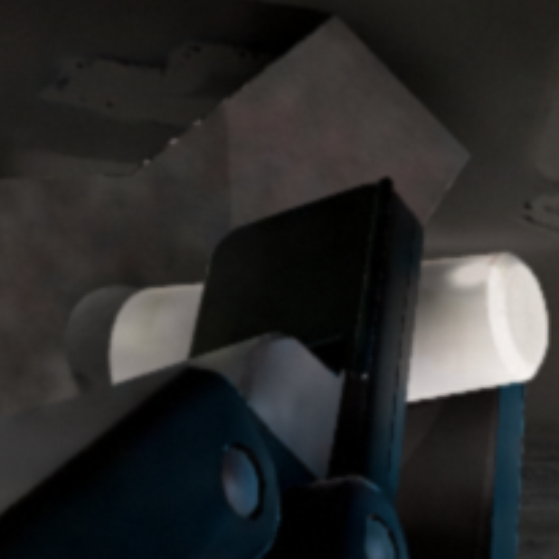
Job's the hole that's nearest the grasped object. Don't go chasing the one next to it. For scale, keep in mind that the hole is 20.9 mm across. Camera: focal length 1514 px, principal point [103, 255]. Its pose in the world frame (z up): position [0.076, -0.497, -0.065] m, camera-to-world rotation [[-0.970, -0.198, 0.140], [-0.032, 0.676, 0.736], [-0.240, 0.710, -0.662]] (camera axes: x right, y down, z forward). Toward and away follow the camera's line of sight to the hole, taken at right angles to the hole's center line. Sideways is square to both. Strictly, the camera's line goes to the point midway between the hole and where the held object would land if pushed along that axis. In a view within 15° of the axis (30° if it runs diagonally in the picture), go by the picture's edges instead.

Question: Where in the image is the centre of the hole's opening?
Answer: [143, 364]
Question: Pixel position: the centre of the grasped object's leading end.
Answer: [156, 366]
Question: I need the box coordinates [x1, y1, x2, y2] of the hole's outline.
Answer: [64, 286, 218, 446]
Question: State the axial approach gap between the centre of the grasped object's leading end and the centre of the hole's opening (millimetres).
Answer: 4 mm
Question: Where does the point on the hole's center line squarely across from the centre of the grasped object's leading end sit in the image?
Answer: [162, 348]
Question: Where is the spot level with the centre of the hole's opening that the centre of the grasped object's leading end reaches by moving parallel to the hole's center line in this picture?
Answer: [137, 382]
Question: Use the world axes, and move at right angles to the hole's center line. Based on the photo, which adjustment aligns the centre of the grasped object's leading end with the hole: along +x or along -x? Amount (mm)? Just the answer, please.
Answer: 0 mm
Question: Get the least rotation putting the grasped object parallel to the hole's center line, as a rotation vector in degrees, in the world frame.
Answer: [6, -3, 25]
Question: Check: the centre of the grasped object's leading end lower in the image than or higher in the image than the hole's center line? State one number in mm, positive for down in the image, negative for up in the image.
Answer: +1
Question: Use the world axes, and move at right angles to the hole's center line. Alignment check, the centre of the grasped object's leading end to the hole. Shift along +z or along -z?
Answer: -z
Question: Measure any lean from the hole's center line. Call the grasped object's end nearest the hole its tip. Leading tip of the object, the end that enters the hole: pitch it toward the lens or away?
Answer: Away
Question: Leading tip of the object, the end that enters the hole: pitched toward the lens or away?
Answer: Toward the lens
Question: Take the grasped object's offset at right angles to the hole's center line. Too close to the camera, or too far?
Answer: Too close.
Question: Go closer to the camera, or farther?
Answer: Farther.
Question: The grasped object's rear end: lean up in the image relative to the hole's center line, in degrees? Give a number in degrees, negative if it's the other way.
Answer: -25
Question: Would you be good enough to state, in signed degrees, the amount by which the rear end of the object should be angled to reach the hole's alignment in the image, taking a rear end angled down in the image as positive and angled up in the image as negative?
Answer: -25°
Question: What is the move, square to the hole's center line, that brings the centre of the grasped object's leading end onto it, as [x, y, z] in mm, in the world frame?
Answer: [0.0, 0.0, -2.9]
